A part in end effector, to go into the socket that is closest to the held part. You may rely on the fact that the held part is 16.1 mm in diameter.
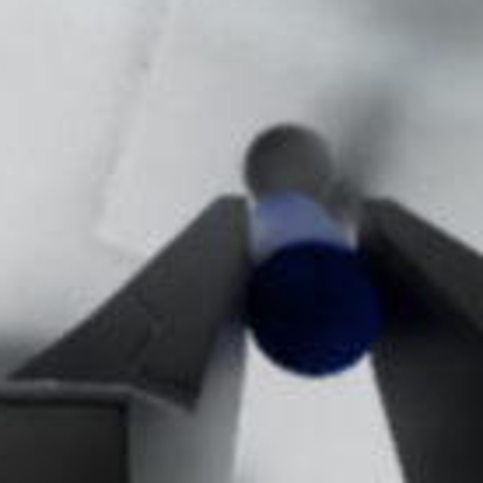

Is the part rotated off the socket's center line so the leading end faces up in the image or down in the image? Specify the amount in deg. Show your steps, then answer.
Leading end at x=286, y=236
30 mm back along its center line: x=300, y=273
If it were straight, that would be at x=288, y=286
The difference has a component of 12.9 px up in the image
At about 7.04 px/mm, that's 12.9 / 7.04 = 1.8 mm
Its rear end leans asin(1.8 / 30) = 3° that way, so its leading end points down in the image
=> Down, 3 degrees
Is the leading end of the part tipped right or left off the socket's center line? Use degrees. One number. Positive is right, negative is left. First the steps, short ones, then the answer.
Leading end at x=286, y=236
30 mm back along its center line: x=300, y=273
If it were straight, that would be at x=288, y=286
The difference has a component of 12.4 px right
At about 7.12 px/mm, that's 12.4 / 7.12 = 1.7 mm
Its rear end leans asin(1.7 / 30) = 3° that way, so its leading end points left
=> -3
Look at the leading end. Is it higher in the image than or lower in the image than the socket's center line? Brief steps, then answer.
Leading end at x=286, y=236, socket at x=289, y=170
Gap along the axis ≈ 1.6 mm
Pushed straight in, it lands at x=286, y=234
Its miss has a component of 64.1 px down in the image
Scale that way ≈ 5.49 px/mm
Offset = 64.1 / 5.49 = 11.7 mm
=> Lower
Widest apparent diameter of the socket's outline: 94 px
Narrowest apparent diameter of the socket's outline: 91 px
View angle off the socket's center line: 9 degrees
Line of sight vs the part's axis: 10 degrees
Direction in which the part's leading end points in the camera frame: [0.04, 0.05, 1.00]
